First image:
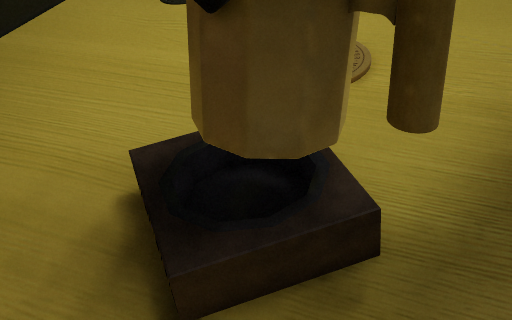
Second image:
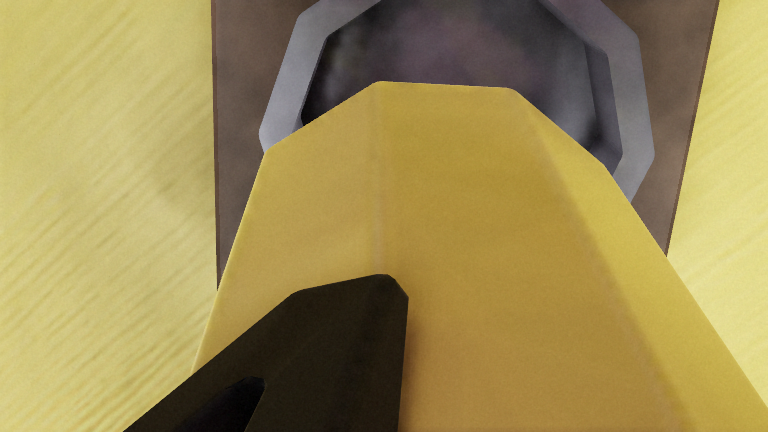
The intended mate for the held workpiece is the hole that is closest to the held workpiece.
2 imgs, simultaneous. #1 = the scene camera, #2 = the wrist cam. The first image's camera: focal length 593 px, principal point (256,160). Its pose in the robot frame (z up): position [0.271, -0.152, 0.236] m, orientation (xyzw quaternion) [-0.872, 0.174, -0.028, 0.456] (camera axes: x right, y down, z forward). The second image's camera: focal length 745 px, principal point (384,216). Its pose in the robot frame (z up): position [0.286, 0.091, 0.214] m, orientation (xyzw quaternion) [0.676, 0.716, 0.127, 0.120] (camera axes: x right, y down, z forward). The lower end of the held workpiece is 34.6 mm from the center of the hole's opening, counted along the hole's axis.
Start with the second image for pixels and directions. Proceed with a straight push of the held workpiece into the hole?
No. Tilt the held workpiece's tail end 9° toward the viewer, pivoting on its leading end. Shift the held workpiece 1.28 cm to the right and 1.25 cm toward the viewer. Then guide it straight in.
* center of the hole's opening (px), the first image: (243,173)
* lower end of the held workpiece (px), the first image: (268,122)
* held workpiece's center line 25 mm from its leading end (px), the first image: (270,78)
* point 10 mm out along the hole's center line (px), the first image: (241,159)
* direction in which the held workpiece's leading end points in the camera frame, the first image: [-0.03, 0.85, 0.52]
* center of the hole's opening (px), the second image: (457,145)
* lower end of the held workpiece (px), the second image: (425,257)
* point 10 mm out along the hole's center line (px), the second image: (461,156)
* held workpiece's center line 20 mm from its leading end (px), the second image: (432,313)
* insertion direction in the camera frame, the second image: [0.00, -0.34, 0.94]
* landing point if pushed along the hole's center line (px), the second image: (418,203)
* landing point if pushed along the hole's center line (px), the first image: (274,173)

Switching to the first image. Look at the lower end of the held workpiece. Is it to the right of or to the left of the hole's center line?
right

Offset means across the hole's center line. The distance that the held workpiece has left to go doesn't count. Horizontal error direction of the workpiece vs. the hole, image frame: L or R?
R

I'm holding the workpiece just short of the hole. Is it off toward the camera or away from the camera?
It's off toward the camera.
